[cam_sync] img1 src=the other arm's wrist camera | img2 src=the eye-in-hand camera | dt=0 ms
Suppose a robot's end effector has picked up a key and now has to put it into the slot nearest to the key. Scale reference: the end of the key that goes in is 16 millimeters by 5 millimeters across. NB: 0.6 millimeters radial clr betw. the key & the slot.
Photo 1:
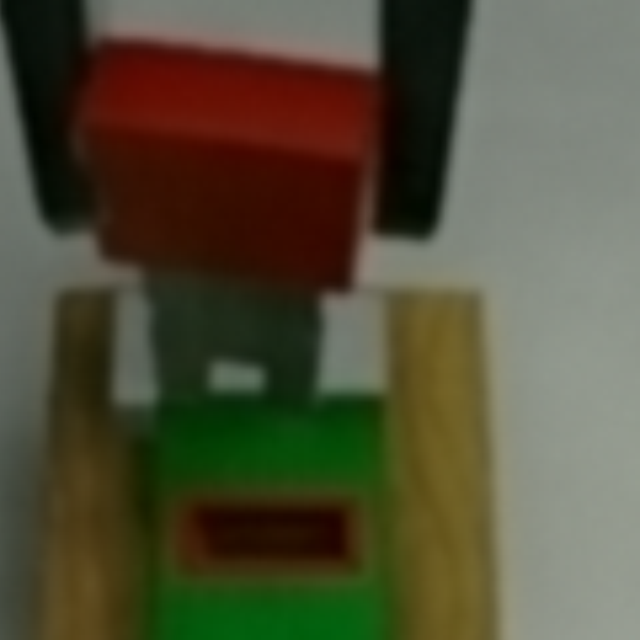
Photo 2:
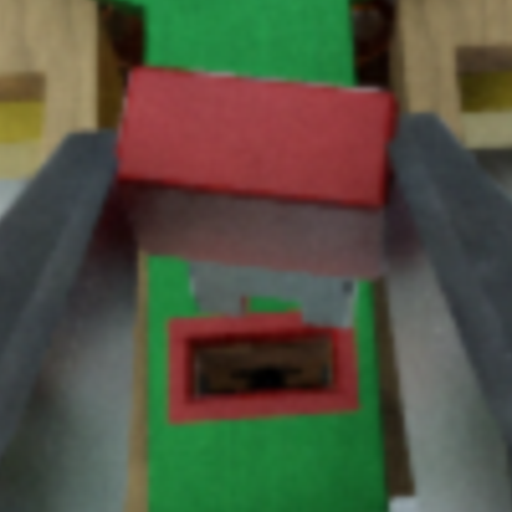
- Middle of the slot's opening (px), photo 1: x=269, y=534
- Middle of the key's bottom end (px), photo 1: x=239, y=401
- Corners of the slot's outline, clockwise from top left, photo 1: x=195, y=510, x=342, y=511, x=343, y=559, x=195, y=558
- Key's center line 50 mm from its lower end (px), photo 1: x=229, y=106
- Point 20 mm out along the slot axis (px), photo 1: x=268, y=456
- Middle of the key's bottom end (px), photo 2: x=279, y=305
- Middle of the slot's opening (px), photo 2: x=262, y=364
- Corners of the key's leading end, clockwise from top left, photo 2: x=213, y=281, x=348, y=296, x=345, y=330, x=208, y=314
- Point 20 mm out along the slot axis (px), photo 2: x=256, y=330
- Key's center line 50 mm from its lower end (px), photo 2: x=257, y=142
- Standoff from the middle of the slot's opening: 32.3 mm
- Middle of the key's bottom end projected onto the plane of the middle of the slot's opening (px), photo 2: x=285, y=362
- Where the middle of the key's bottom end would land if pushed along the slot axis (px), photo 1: x=245, y=534

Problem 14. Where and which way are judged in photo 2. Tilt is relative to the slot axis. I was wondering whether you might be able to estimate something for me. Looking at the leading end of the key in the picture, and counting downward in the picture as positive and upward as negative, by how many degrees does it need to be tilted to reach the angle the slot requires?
-3°

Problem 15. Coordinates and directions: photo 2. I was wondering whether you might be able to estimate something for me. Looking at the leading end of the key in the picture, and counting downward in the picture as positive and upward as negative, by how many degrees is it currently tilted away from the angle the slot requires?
+3°

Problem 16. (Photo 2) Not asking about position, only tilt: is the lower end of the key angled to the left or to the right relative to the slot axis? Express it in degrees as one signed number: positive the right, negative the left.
1

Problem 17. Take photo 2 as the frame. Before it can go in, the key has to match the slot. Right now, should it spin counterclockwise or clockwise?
counterclockwise

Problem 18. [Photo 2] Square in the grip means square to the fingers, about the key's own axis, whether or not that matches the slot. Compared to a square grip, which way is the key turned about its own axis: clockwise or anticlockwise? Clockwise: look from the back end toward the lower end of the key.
Clockwise

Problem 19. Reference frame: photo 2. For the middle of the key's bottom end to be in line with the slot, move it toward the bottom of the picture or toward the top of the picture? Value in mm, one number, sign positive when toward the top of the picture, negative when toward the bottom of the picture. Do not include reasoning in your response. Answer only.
-0.2
